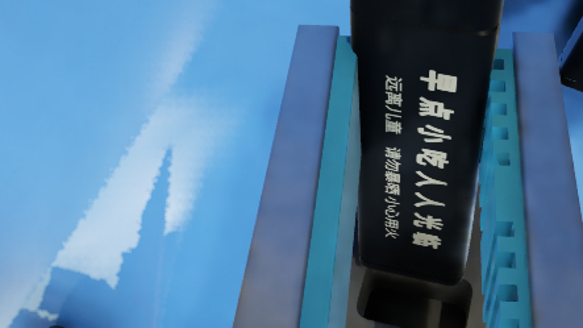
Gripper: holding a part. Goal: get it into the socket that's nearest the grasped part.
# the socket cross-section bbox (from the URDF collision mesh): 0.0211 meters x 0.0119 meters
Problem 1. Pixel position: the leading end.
[414, 255]
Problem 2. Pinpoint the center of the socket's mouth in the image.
[414, 298]
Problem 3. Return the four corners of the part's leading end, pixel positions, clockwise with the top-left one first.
[371, 222], [470, 243], [460, 291], [356, 267]
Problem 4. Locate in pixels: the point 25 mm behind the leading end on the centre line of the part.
[418, 172]
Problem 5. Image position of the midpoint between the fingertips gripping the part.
[423, 83]
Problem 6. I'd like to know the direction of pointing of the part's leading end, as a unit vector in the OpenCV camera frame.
[-0.02, 0.71, 0.70]
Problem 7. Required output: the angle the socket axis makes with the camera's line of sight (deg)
18
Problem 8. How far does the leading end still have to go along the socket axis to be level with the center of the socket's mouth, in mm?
3.1 mm
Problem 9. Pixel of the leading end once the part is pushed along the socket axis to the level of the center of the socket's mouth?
[414, 261]
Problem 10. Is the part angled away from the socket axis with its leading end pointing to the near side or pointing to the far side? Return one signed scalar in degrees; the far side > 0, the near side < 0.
-12
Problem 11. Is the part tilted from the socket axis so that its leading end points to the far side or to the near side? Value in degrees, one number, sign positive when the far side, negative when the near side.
-12
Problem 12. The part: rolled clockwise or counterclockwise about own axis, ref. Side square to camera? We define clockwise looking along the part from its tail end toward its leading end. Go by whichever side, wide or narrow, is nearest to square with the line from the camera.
clockwise
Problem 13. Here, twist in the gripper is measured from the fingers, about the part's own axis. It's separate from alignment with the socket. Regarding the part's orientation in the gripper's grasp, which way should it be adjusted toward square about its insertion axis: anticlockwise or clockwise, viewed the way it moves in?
Anticlockwise
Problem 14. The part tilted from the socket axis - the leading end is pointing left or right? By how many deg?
0 degrees
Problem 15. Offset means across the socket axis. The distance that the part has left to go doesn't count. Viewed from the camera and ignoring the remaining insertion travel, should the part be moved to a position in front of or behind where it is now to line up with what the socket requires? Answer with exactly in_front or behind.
in_front
